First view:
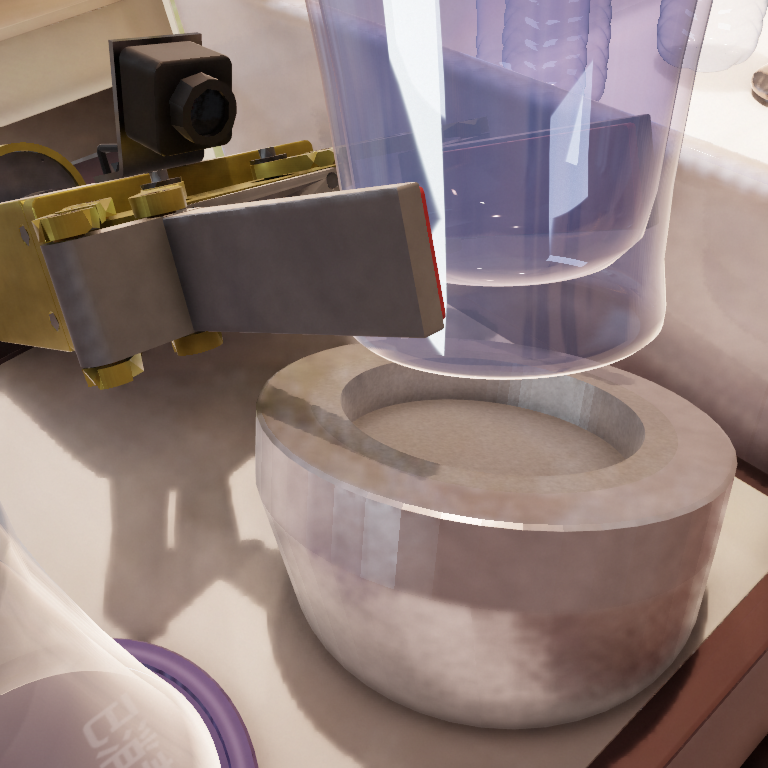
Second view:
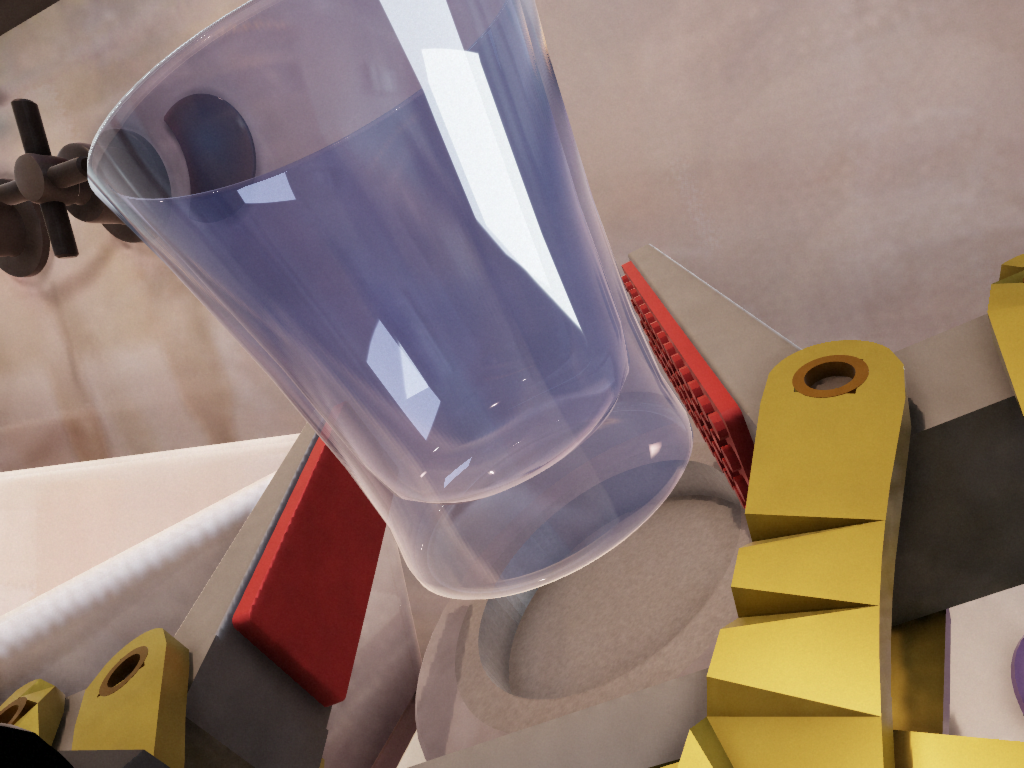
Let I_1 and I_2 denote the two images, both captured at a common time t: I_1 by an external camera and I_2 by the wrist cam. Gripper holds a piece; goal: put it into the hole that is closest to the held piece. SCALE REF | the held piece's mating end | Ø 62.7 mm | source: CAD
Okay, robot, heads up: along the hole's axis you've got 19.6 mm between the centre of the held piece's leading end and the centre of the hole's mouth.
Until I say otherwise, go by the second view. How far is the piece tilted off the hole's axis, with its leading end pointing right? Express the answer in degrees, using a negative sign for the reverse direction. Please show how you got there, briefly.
Leading end at (548, 489)
50 mm back along its center line: (425, 272)
If it were straight, that would be at (395, 291)
The difference has a component of 34.8 px right
At about 5.39 px/mm, that's 34.8 / 5.39 = 6.5 mm
Its back end leans asin(6.5 / 50) = 7° that way, so its leading end points left
=> -7

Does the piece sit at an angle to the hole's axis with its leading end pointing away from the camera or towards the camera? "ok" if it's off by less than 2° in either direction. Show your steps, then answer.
If it were straight, the piece would be seen about 68° from end-on
It's seen about 63° from end-on
Its back end leans 68 - 63 = 5° towards the camera, so its leading end points away from the camera
=> away
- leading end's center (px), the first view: (501, 318)
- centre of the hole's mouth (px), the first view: (490, 406)
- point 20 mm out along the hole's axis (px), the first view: (501, 315)
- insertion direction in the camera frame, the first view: [-0.07, 0.93, 0.35]
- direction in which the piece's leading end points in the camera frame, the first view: [0.06, 0.90, 0.43]
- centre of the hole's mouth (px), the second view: (598, 560)
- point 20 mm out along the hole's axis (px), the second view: (544, 490)
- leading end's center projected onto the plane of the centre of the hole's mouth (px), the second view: (601, 557)
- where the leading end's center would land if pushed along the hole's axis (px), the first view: (490, 407)

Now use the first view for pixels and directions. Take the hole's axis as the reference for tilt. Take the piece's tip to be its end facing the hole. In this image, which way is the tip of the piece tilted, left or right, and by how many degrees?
Right, 6 degrees

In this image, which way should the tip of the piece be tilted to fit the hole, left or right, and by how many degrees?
Left, 6 degrees

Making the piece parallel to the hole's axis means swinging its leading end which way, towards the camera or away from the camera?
towards

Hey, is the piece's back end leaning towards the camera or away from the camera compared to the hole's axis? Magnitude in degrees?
towards, 6°
